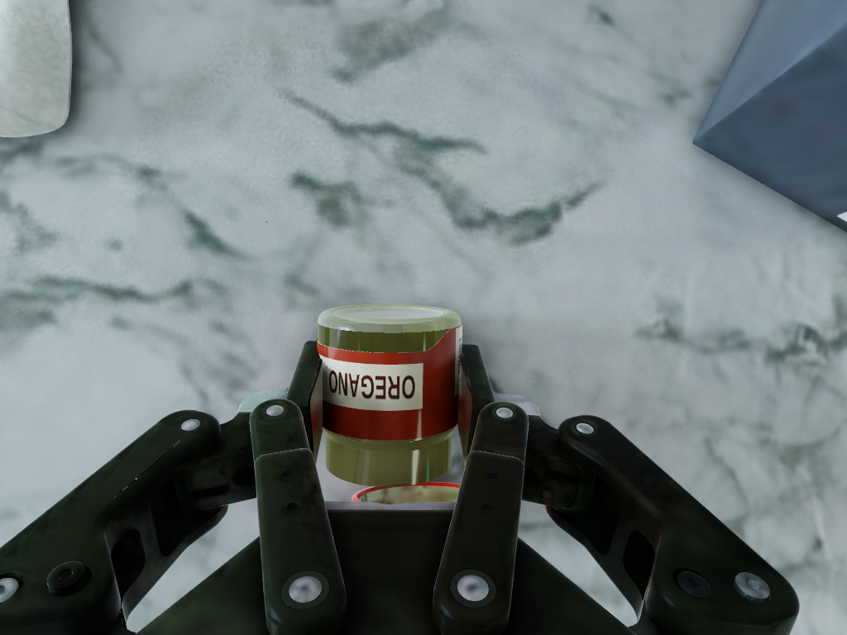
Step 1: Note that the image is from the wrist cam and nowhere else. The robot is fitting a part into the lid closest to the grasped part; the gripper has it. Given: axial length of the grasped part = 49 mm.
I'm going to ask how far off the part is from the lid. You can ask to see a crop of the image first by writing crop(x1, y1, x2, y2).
crop(230, 240, 580, 590)
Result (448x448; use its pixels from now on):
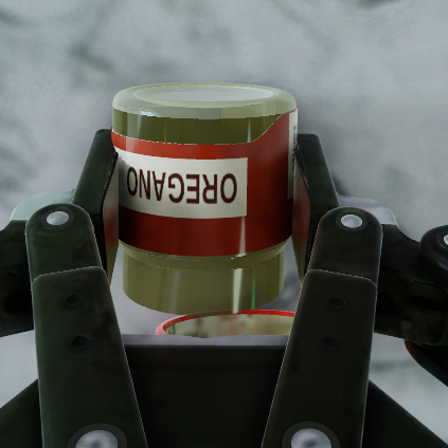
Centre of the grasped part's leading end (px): [203, 282]
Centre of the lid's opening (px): [246, 325]
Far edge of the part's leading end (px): [205, 254]
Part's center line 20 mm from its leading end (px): [203, 205]
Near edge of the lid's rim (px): [249, 345]
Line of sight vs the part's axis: 68°
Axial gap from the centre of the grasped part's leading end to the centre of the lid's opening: 9.9 mm
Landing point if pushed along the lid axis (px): [203, 322]
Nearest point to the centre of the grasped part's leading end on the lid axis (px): [245, 284]

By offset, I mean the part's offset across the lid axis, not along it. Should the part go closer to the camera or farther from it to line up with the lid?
Closer

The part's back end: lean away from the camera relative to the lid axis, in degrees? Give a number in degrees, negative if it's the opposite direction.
-14

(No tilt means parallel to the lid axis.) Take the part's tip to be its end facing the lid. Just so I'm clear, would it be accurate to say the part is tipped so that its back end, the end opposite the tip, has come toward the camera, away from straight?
Yes
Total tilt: 14°
